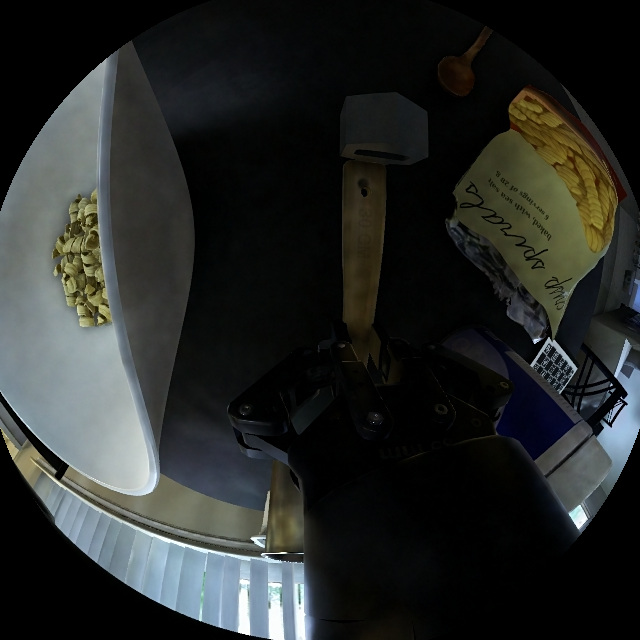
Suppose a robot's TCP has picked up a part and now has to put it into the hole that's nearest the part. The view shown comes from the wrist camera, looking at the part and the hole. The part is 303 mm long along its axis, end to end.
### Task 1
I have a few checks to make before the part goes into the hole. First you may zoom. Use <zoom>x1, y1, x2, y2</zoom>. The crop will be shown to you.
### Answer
<zoom>260, 60, 470, 270</zoom>
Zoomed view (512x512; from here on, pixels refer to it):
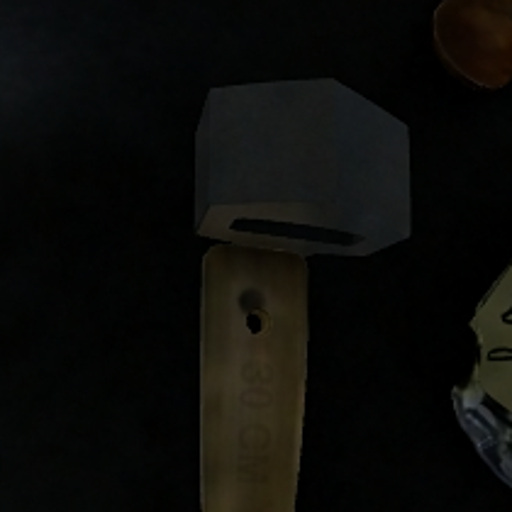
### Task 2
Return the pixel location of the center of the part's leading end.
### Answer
(254, 248)
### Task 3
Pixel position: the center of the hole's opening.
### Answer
(297, 231)
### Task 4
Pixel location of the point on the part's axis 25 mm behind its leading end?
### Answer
(252, 345)
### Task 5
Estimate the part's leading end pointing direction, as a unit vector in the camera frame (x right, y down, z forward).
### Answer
[0.01, -0.90, -0.44]
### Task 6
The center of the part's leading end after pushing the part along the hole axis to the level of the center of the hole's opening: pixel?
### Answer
(254, 245)
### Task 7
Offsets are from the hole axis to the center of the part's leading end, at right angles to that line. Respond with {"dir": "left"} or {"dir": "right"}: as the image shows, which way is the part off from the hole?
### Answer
{"dir": "left"}
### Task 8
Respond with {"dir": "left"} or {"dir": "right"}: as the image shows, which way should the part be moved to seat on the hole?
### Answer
{"dir": "right"}
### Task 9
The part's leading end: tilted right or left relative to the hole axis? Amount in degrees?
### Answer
1° left
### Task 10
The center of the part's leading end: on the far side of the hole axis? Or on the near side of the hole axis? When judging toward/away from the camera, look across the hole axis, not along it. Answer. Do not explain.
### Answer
far side
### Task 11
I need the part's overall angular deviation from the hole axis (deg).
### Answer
1
